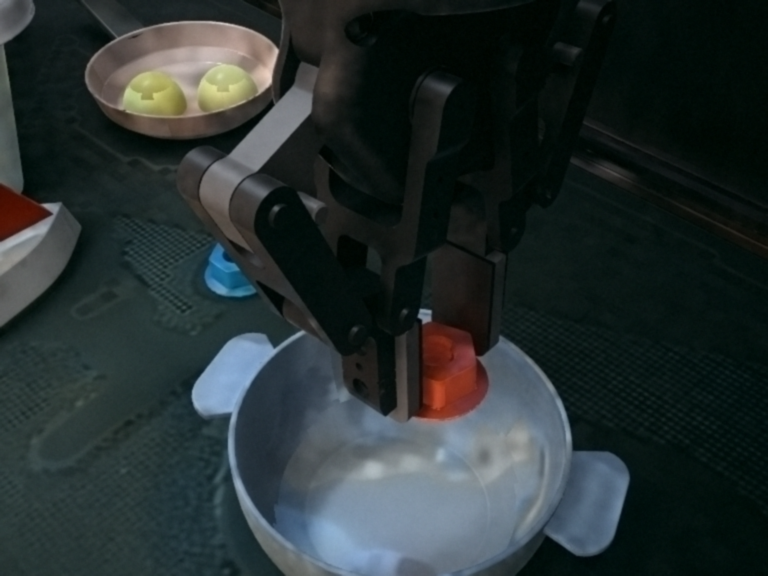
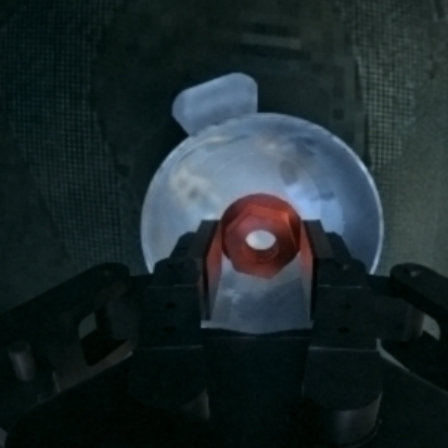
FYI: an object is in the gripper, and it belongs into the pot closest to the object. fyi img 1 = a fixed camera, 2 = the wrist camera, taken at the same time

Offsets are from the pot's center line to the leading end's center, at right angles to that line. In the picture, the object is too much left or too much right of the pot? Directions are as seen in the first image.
Too much right
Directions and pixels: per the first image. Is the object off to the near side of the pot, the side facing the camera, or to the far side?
near
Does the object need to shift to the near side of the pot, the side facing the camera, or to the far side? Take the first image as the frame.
far
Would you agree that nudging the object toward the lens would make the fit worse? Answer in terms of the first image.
Yes
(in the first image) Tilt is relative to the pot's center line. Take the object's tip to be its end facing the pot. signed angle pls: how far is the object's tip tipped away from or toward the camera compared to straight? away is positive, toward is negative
-4°
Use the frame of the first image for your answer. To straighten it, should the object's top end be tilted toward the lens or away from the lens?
Toward the lens, 4 degrees.
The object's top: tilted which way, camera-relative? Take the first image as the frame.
Away from the camera.
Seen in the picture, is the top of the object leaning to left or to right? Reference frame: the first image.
left
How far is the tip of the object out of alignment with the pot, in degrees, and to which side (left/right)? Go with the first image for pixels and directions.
2 degrees, right
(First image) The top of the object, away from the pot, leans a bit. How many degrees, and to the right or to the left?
2° to the left
